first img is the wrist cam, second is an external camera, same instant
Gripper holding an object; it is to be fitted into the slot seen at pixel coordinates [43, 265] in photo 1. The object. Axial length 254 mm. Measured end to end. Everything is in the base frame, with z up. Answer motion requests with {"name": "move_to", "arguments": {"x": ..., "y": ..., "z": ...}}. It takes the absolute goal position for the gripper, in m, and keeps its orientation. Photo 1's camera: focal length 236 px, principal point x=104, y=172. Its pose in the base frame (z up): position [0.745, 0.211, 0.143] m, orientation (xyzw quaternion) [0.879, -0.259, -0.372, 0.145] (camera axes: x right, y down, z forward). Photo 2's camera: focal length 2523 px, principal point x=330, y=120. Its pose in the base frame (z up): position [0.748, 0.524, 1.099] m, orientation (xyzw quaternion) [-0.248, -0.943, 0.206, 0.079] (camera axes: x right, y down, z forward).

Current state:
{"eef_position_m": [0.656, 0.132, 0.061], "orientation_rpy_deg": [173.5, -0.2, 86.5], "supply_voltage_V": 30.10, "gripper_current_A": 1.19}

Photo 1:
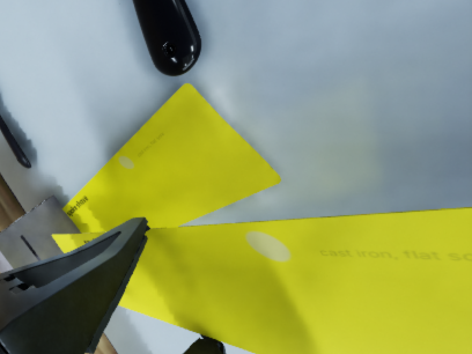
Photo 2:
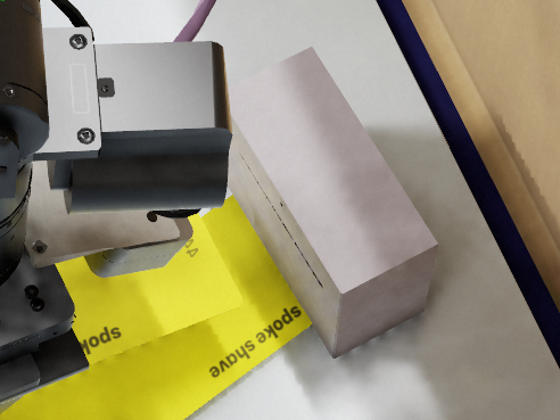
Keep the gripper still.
{"name": "move_to", "arguments": {"x": 0.656, "y": 0.132, "z": 0.061}}
